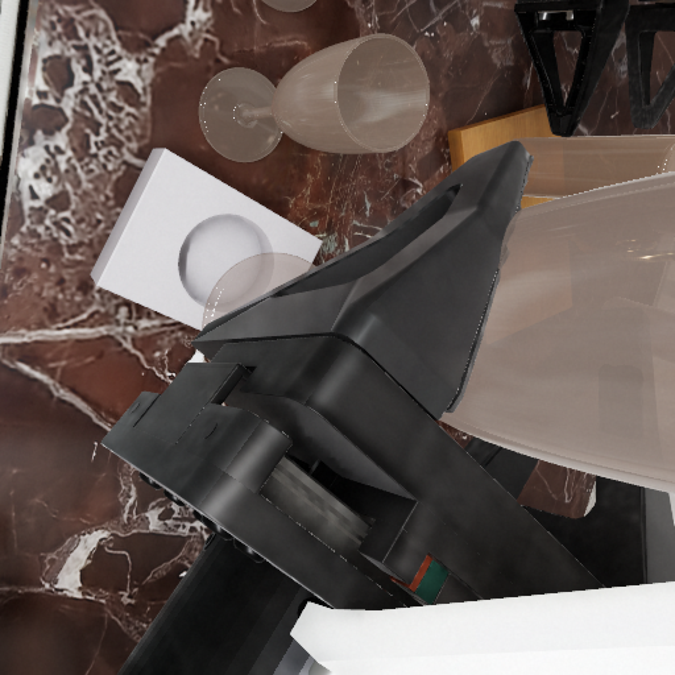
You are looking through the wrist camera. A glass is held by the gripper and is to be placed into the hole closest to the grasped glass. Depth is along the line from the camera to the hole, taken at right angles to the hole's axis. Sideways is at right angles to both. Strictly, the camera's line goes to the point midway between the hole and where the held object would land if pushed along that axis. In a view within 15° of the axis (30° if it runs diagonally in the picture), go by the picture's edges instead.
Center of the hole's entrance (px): (227, 264)
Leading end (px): (277, 329)
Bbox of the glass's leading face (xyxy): [201, 252, 344, 405]
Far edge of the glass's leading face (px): (337, 362)
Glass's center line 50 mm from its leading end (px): (325, 329)
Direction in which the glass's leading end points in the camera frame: [-0.45, -0.02, 0.89]
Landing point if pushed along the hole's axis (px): (181, 262)
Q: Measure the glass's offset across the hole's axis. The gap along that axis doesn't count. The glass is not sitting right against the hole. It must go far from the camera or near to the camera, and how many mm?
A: Far from the camera, by 30 mm.
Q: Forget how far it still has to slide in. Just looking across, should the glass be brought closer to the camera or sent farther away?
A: farther away
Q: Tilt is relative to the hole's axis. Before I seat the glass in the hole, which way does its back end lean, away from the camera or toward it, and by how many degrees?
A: Toward the camera, by 8 degrees.
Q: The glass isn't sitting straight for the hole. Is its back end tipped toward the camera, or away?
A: Toward
